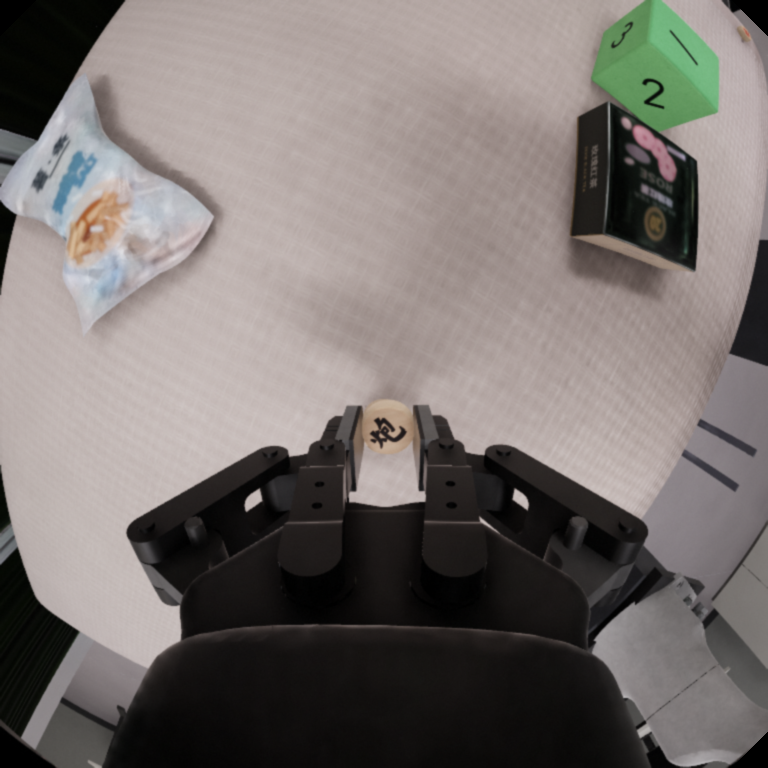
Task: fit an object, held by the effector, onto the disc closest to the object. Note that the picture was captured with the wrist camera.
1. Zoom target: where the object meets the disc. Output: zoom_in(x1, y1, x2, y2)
zoom_in(310, 340, 460, 490)
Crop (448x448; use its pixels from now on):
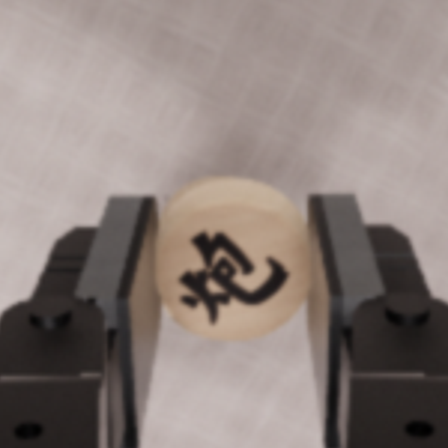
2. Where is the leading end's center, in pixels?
(234, 245)
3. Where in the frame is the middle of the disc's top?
(225, 283)
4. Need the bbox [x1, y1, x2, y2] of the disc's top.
[158, 221, 291, 342]
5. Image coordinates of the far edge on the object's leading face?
(248, 311)
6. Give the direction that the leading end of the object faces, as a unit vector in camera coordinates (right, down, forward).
[0.02, -0.30, 0.95]
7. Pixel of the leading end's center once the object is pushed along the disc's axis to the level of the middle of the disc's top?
(226, 212)
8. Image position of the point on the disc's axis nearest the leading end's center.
(233, 321)
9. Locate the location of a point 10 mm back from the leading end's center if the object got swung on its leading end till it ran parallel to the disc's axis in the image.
(240, 271)
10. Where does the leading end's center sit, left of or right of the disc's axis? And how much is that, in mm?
3 mm right
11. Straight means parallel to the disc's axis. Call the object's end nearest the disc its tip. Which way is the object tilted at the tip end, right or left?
Right
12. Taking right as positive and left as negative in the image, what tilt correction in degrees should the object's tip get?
-6°
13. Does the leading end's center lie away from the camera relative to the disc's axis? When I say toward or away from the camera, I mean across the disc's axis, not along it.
no
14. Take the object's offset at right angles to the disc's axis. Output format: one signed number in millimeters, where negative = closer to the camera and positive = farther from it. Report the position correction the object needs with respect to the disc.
13
